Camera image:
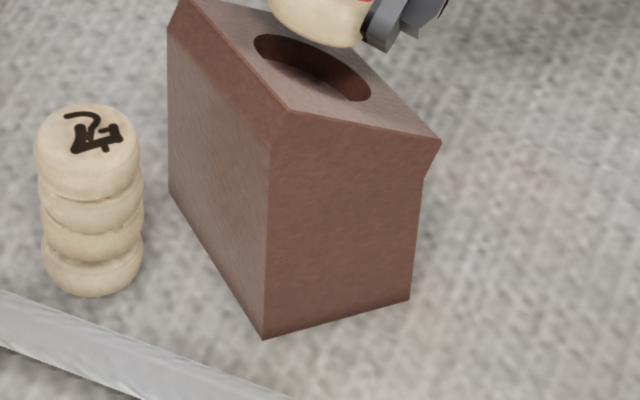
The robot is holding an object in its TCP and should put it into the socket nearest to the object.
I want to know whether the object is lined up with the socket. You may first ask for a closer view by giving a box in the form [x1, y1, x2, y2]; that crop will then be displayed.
[160, 0, 410, 250]
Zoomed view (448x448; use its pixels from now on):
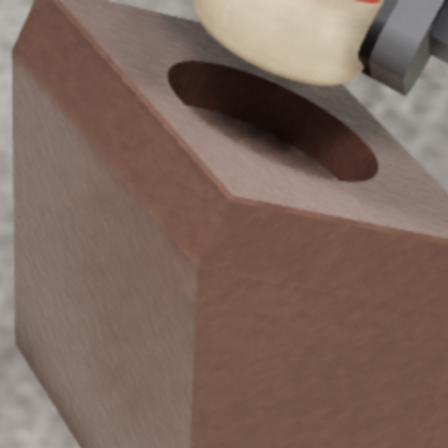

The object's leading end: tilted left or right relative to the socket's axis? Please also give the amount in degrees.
1.0° right

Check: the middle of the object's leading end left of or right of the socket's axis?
Left

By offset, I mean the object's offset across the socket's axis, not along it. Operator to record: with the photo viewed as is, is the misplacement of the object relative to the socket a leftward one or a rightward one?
Leftward

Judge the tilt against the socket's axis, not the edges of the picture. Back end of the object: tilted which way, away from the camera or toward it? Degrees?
Toward the camera, 4.8°

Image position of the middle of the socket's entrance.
[273, 120]

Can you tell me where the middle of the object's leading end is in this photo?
[273, 41]

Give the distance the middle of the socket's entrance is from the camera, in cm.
47.9 cm

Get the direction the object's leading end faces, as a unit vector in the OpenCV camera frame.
[-0.39, 0.81, 0.44]

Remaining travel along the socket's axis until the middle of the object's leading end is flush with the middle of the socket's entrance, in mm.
9.9 mm

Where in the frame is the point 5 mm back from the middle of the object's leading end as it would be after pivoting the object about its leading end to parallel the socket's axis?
[289, 7]

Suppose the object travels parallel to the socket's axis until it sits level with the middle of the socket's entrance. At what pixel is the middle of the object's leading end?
[241, 106]

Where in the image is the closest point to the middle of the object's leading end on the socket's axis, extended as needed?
[305, 55]
